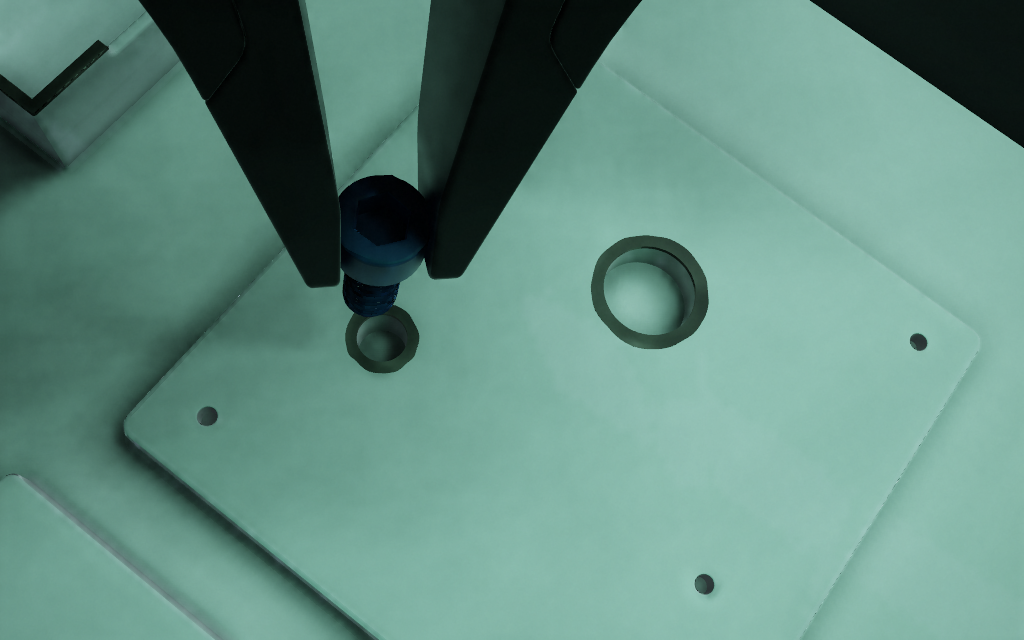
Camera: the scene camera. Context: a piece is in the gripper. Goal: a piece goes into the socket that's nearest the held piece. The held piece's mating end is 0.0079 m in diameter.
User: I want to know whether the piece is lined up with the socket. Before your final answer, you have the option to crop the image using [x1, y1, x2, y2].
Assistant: [240, 170, 490, 420]
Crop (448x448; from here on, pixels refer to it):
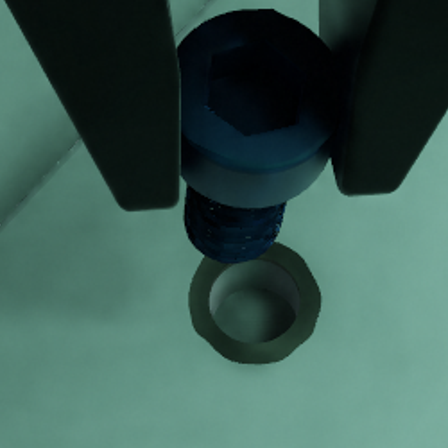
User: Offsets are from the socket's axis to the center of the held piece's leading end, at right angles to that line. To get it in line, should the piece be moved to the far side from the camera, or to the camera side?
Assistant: To the far side from the camera, 2.0 mm.
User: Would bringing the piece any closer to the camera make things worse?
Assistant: Yes
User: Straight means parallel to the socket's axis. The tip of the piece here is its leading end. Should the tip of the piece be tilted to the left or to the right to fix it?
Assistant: The tip should be tilted to the right.
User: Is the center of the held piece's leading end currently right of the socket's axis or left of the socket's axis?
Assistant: Left
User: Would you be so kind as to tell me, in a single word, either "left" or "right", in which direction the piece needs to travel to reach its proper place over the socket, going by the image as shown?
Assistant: right
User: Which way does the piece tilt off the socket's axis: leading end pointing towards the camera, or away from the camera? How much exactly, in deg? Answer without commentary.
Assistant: Away, 1 deg
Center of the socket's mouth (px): [254, 299]
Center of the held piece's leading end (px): [232, 220]
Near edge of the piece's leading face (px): [233, 266]
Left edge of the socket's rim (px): [208, 301]
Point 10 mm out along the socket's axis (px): [254, 267]
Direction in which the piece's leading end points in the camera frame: [-0.18, 0.30, 0.93]
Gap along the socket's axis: 28.4 mm
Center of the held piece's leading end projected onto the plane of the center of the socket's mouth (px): [236, 320]
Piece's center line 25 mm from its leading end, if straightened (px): [226, 98]
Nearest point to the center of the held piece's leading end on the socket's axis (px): [253, 196]
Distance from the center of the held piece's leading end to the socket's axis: 2.7 mm
